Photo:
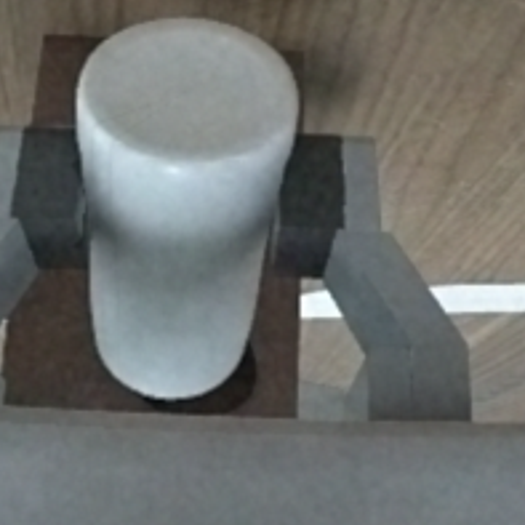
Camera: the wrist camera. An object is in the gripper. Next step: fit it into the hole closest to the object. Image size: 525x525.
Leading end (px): [170, 336]
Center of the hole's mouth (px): [194, 355]
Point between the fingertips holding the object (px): [184, 141]
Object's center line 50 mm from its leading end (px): [179, 202]
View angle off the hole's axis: 12°
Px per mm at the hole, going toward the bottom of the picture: 4.3
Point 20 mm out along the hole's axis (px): [199, 335]
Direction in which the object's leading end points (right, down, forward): [-0.04, 0.52, 0.86]
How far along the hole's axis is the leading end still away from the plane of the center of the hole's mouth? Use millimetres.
Hard to tell from nearly end-on: roughly 13 to 36 mm. A side view would settle it.
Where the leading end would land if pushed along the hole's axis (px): [168, 352]
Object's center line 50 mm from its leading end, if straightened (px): [177, 267]
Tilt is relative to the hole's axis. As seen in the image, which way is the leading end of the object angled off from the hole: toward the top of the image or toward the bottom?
bottom
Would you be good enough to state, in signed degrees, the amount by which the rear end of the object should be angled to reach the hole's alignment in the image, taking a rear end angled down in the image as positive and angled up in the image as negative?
+13°
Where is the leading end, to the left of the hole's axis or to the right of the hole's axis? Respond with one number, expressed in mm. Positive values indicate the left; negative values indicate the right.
6
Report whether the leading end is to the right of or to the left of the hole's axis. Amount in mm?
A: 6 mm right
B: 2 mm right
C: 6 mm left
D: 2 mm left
C
